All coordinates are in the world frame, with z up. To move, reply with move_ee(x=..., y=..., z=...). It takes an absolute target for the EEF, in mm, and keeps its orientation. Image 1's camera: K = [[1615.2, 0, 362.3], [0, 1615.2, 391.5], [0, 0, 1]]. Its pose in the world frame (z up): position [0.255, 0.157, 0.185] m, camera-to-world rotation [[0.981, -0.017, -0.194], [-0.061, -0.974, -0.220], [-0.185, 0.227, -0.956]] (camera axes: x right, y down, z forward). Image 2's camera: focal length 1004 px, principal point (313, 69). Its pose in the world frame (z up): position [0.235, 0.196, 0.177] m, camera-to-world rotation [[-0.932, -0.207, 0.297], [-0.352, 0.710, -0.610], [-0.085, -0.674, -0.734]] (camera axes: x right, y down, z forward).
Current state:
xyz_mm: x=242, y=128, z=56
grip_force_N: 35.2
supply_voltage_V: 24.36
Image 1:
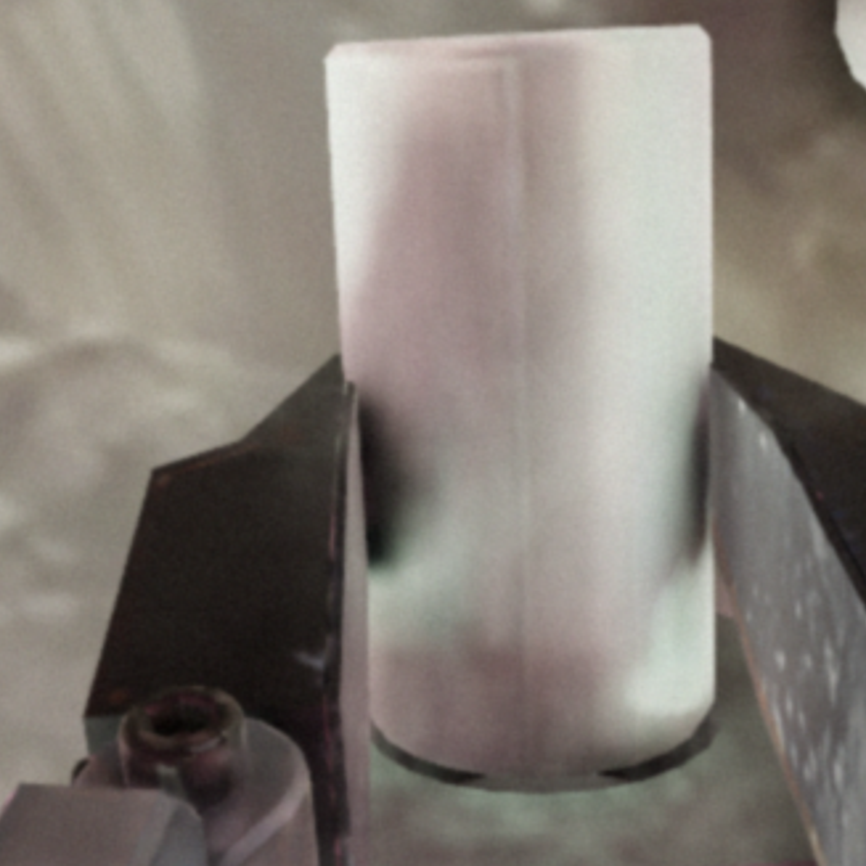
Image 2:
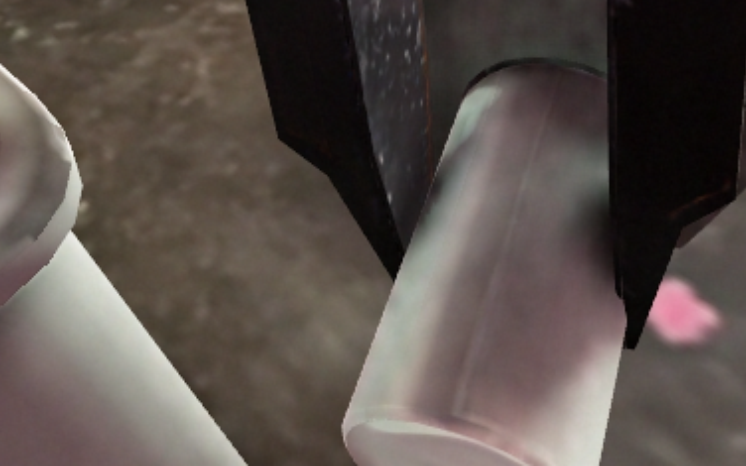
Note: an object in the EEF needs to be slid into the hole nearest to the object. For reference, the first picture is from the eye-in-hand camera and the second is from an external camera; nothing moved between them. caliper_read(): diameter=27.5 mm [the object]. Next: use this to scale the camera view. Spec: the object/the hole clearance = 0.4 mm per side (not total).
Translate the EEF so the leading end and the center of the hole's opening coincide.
move_ee(x=242, y=127, z=54)
